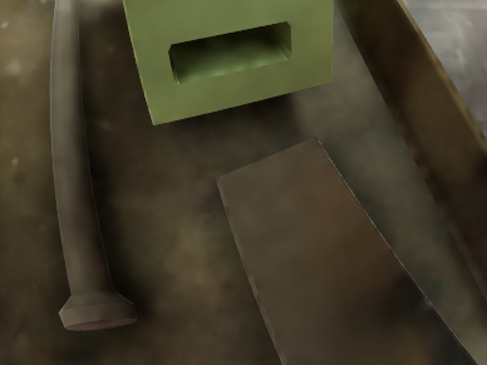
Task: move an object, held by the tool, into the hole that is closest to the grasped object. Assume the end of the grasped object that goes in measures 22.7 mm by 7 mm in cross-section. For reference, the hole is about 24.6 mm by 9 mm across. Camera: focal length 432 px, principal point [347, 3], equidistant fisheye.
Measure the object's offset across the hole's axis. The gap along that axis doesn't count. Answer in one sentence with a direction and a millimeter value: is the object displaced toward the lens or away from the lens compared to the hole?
It is displaced 20.6 mm away from the lens.

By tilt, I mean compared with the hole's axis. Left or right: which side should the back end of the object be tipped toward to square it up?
Right

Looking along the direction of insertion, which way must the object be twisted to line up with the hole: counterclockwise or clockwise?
clockwise
